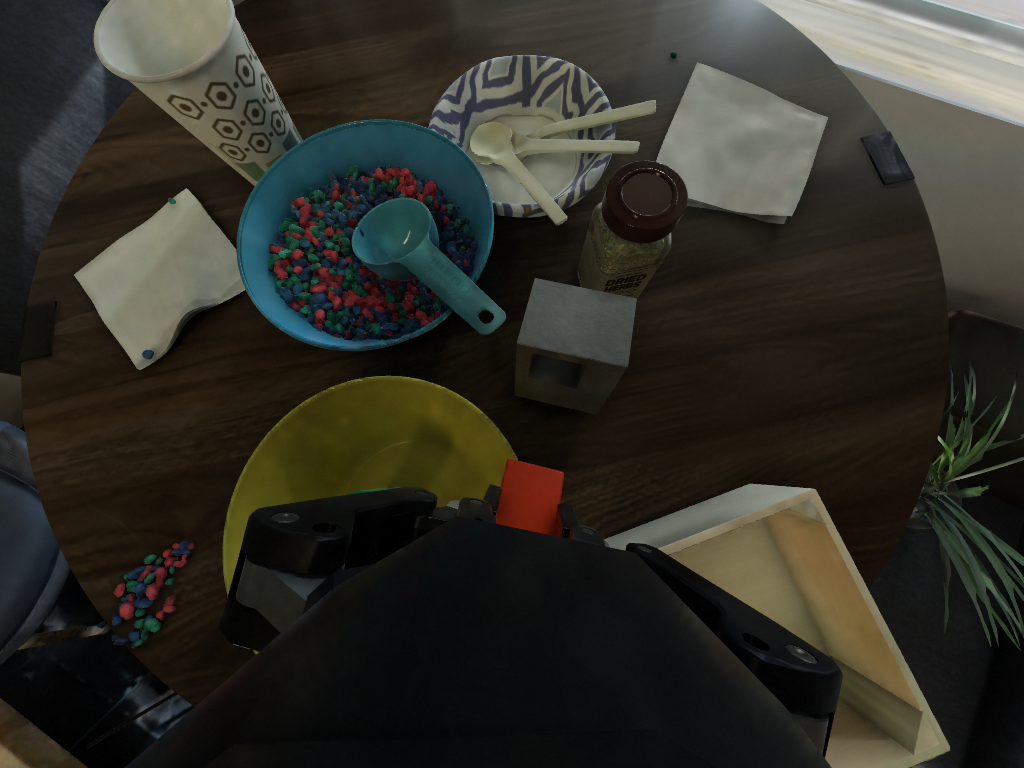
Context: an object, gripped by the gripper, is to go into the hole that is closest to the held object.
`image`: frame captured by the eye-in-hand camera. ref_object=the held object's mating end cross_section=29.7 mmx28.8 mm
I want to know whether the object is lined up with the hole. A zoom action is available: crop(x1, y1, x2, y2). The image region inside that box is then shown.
crop(440, 290, 700, 550)
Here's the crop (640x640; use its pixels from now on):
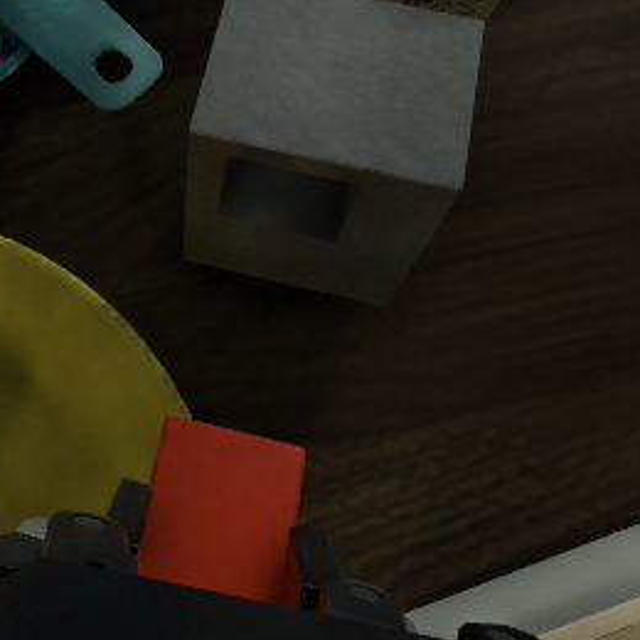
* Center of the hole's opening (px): (284,201)
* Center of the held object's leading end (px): (227,459)
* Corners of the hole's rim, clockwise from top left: (225,155), (361,185), (336,242), (217,215)
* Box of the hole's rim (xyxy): [217, 155, 361, 242]
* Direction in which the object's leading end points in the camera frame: [0.21, -0.75, 0.62]
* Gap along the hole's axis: 60.6 mm
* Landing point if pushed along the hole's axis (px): (282,209)
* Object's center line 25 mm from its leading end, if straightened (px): (200,582)
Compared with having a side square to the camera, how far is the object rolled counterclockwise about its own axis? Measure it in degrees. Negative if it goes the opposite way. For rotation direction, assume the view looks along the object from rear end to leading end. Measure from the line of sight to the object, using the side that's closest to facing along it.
-3
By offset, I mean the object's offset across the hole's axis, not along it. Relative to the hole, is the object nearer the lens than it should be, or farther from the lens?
Farther
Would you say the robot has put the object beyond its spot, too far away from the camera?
Yes
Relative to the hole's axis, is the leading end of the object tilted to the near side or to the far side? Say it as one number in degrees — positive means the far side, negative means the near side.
14
